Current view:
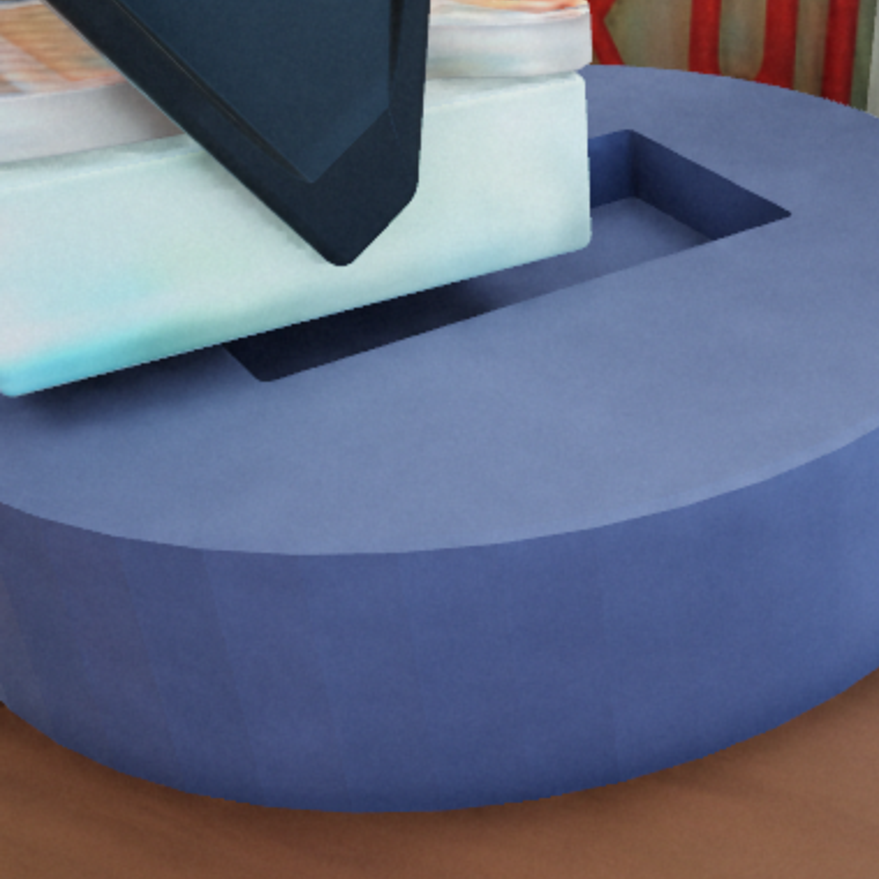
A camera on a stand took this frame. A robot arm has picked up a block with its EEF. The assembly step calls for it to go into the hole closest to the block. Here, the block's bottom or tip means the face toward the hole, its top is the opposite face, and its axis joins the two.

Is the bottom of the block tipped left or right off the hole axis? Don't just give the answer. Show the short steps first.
Bottom at (264, 260)
10 mm back along its center line: (252, 180)
If it were straight, that would be at (247, 180)
The difference has a component of 4.5 px right
At about 9.32 px/mm, that's 4.5 / 9.32 = 0.5 mm
Its top leans asin(0.5 / 10) = 3° that way, so its bottom points left
Answer: left

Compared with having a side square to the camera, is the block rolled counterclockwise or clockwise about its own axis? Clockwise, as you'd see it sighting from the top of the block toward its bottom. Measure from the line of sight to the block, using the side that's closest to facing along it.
counterclockwise

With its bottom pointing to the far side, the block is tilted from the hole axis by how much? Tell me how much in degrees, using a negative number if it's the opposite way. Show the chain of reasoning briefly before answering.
If it were straight, the block would be seen about 66° from end-on
It's seen about 66° from end-on
Its top leans 66 - 66 = 0°
Answer: 0

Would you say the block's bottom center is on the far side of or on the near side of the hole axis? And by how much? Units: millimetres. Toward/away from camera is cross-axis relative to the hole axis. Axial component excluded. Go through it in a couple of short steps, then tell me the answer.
Bottom at (264, 260), hole at (475, 235)
Gap along the axis ≈ 3.0 mm
Pushed straight in, it lands at (268, 283)
Its miss has a component of 22.0 px to the near side
Scale that way ≈ 3.39 px/mm
Offset = 22.0 / 3.39 = 6.5 mm
Answer: near side, 6.5 mm

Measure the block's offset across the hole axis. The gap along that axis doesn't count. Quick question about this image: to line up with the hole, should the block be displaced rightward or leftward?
It should be displaced rightward.

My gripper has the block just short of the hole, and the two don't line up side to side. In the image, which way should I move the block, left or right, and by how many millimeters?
Right, 24.7 mm
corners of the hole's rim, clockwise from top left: (132, 258), (629, 128), (795, 214), (261, 384)
